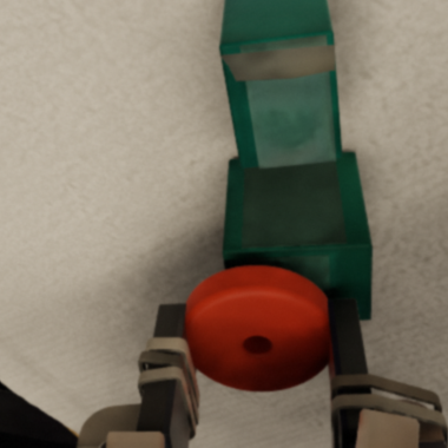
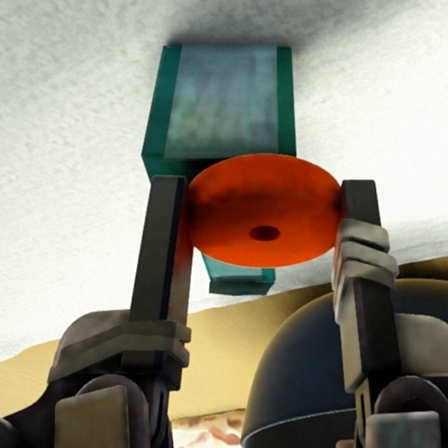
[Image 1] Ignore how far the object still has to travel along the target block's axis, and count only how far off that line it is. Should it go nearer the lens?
Yes

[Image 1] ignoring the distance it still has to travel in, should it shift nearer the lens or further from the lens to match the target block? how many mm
nearer the lens, 3.8 mm

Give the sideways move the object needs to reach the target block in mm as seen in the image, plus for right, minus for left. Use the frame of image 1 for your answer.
+10.0 mm

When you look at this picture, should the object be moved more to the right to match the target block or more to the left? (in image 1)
right

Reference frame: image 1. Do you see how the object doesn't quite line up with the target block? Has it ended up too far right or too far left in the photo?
It's ended up too far left.
